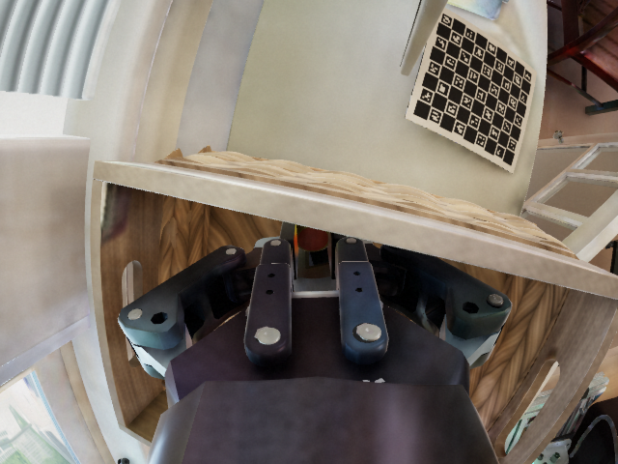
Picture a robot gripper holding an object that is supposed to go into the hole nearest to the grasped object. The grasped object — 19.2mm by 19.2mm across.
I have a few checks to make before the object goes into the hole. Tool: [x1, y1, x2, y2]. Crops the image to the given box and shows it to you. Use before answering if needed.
[270, 190, 370, 290]
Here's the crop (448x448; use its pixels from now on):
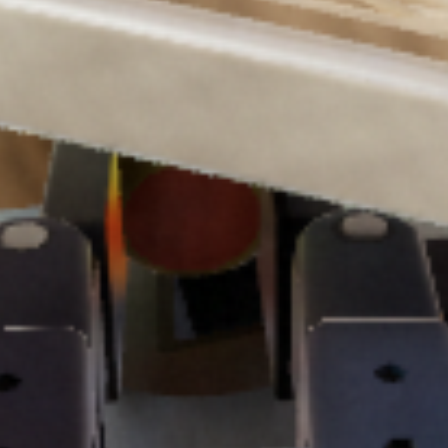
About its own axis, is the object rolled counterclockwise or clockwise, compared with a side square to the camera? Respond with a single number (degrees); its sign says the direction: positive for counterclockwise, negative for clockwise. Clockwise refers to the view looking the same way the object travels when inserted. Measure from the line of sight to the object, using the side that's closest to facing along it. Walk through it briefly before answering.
Across its leading end, its midline runs from (116, 233) to (265, 226)
Square to the camera, that would run from (116, 232) to (265, 227)
So it's rolled about 1° counterclockwise
So: +1
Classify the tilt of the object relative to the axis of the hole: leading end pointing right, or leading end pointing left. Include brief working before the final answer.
Leading end at (191, 229)
10 mm back along its center line: (189, 167)
If it were straight, that would be at (171, 161)
The difference has a component of 15.8 px right
At about 8.04 px/mm, that's 15.8 / 8.04 = 2.0 mm
Its rear end leans asin(2.0 / 10) = 12° that way, so its leading end points left
So: Left
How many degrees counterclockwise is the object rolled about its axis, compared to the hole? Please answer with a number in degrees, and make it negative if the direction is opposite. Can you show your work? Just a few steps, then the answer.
Across its leading end, its midline runs from (116, 233) to (265, 226)
Matched to the hole, that would run from (116, 233) to (265, 225)
So it's rolled about 1° clockwise
So: -1
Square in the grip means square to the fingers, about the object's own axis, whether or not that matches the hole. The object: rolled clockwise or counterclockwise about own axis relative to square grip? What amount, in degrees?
Counterclockwise, 1°
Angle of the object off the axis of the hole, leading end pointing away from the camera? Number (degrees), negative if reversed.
+14
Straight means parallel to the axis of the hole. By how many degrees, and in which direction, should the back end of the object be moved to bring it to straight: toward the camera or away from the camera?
14°, away from the camera
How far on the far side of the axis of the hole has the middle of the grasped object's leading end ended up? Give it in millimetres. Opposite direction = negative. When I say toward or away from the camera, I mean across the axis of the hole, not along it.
+2.3
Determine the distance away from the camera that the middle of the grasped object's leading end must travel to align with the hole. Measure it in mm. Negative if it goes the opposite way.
-2.3
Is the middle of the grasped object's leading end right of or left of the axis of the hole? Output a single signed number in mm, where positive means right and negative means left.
-5.5
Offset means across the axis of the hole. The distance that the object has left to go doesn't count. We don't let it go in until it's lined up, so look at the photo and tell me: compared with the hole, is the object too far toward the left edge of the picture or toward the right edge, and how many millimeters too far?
Toward the left edge, 5.5 mm
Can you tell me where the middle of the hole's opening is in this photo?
(250, 281)
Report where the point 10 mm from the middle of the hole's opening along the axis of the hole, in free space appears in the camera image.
(232, 215)
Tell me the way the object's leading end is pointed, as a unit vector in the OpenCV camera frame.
[0.03, 0.79, 0.62]
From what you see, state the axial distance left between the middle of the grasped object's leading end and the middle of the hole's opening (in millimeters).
8.5 mm
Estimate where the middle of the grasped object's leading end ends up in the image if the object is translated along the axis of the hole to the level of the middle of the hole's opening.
(207, 284)
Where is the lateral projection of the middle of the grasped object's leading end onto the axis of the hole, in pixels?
(235, 226)
